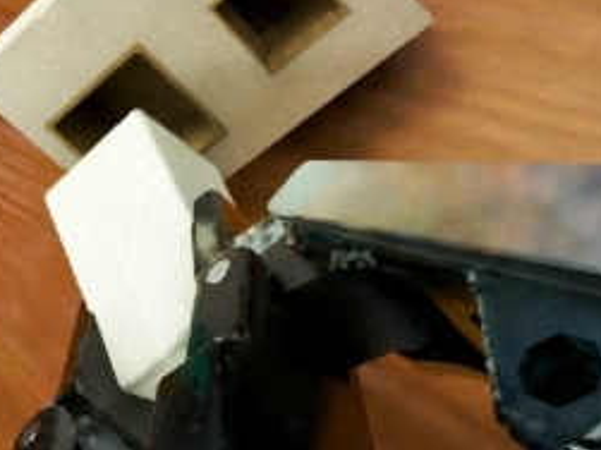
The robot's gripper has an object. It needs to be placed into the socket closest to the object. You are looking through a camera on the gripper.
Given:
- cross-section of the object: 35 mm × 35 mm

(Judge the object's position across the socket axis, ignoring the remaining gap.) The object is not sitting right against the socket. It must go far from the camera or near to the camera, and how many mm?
Near to the camera, by 4.5 mm.

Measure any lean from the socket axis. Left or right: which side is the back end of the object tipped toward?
Right

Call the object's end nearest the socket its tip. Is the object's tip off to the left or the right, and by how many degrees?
The left, 20°

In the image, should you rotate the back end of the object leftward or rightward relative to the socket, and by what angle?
Leftward, 20°

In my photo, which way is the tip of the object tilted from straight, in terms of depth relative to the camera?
Toward the camera

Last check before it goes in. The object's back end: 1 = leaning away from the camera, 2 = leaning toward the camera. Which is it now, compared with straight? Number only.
1
